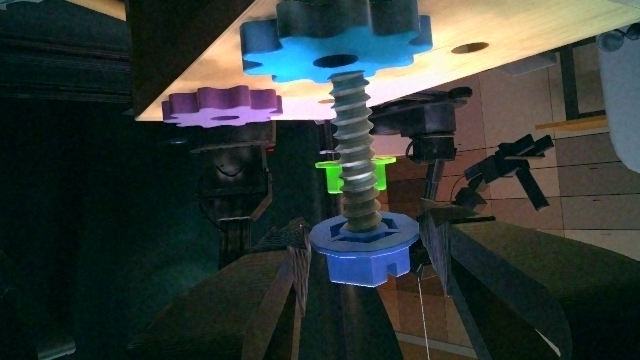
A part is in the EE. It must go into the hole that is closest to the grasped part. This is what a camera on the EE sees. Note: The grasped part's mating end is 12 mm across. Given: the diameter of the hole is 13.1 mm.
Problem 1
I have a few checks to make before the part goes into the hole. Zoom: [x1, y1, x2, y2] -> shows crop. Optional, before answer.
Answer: [240, 20, 450, 230]
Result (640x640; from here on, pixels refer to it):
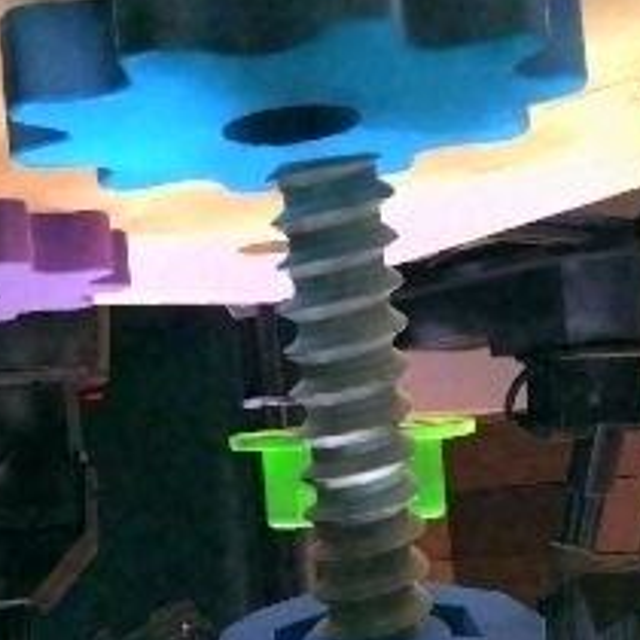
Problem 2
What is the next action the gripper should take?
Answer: Tilt the part's back end 14° to the near side, pivoting on its leading end. Shift the part 3 mm left and 3 mm to the far side. Then guide it straight in.
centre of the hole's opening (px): (291, 126)
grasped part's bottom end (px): (321, 157)
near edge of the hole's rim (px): (288, 107)
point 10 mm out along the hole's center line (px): (301, 232)
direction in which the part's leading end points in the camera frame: [-0.12, -0.96, -0.24]
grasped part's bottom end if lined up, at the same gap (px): (295, 168)
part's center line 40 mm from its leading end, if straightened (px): (363, 593)
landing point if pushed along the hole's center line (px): (317, 115)
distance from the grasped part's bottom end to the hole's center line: 4 mm
